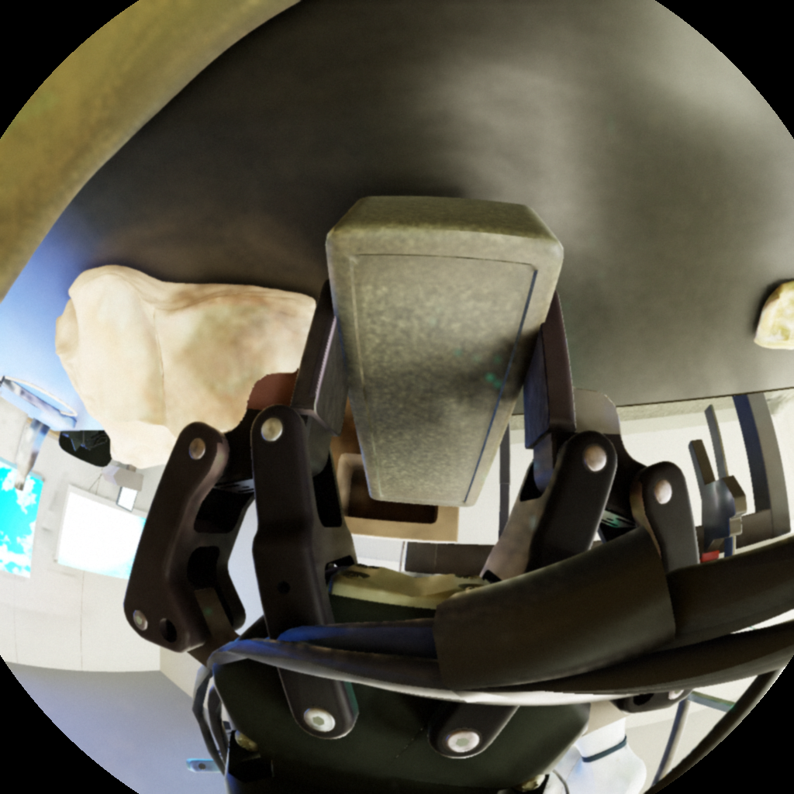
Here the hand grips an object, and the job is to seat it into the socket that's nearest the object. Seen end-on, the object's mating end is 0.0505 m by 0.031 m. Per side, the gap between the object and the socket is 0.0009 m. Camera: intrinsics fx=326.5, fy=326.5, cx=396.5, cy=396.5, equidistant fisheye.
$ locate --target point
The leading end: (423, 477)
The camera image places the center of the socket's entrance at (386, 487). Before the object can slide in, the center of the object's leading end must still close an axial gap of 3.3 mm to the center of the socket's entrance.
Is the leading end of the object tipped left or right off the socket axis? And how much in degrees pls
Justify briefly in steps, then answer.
Leading end at (423, 477)
50 mm back along its center line: (429, 412)
If it were straight, that would be at (425, 446)
The difference has a component of 5.5 px right
At about 2.82 px/mm, that's 5.5 / 2.82 = 2.0 mm
Its rear end leans asin(2.0 / 50) = 2° that way, so its leading end points left
So: Left, 2 degrees
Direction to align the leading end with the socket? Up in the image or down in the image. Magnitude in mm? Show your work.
Leading end at (423, 477), socket at (386, 487)
Gap along the axis ≈ 3.3 mm
Pushed straight in, it lands at (423, 479)
Its miss has a component of 8.0 px up in the image
Scale that way ≈ 1.96 px/mm
Offset = 8.0 / 1.96 = 4.1 mm
So: Down, 4.1 mm
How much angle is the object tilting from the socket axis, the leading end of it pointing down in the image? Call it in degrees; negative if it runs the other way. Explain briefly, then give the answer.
Leading end at (423, 477)
50 mm back along its center line: (429, 412)
If it were straight, that would be at (425, 446)
The difference has a component of 35.7 px up in the image
At about 2.64 px/mm, that's 35.7 / 2.64 = 13.5 mm
Its rear end leans asin(13.5 / 50) = 16° that way, so its leading end points down in the image
So: 16
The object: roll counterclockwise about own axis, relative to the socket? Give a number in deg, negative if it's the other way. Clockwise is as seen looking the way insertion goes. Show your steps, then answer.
Across its leading end, its midline runs from (375, 473) to (470, 481)
Matched to the socket, that would run from (375, 474) to (470, 480)
So it's rolled about 1° clockwise
So: -1
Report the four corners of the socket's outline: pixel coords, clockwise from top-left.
(340, 452), (440, 459), (437, 524), (331, 514)
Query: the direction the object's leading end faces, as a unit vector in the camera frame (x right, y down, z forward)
[0.02, 0.67, 0.74]
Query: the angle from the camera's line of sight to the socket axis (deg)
12 degrees
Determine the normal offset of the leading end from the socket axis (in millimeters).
18.7 mm
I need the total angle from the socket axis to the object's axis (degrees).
16 degrees
